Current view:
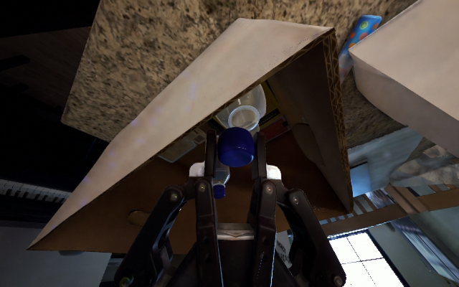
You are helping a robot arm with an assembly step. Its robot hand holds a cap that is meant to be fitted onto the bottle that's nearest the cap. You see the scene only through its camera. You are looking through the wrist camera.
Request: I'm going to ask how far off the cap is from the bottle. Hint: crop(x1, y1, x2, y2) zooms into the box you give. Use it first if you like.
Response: crop(190, 100, 290, 200)
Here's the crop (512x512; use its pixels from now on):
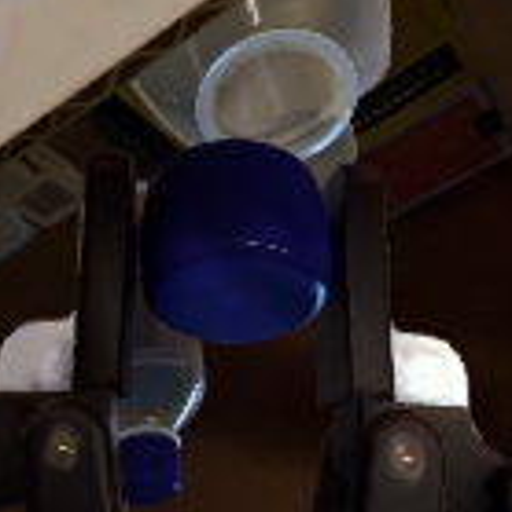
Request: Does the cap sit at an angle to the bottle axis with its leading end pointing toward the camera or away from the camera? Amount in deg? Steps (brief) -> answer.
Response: Leading end at (232, 197)
20 mm back along its center line: (235, 293)
If it were straight, that would be at (251, 283)
The difference has a component of 6.8 px away from the camera
At about 4.03 px/mm, that's 6.8 / 4.03 = 1.7 mm
Its rear end leans asin(1.7 / 20) = 5° that way, so its leading end points toward the camera
So: 5° toward
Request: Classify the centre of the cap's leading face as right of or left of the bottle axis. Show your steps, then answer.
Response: Leading end at (232, 197), bottle at (296, 161)
Gap along the axis ≈ 7.5 mm
Pushed straight on, it lands at (226, 169)
Its miss has a component of 69.4 px left
Scale that way ≈ 5.46 px/mm
Offset = 69.4 / 5.46 = 12.7 mm
So: left
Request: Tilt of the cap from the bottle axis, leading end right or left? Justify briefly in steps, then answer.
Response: Leading end at (232, 197)
20 mm back along its center line: (235, 293)
If it were straight, that would be at (251, 283)
The difference has a component of 18.4 px left
At about 6.38 px/mm, that's 18.4 / 6.38 = 2.9 mm
Its rear end leans asin(2.9 / 20) = 8° that way, so its leading end points right
So: right
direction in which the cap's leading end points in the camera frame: [0.00, -0.78, 0.62]
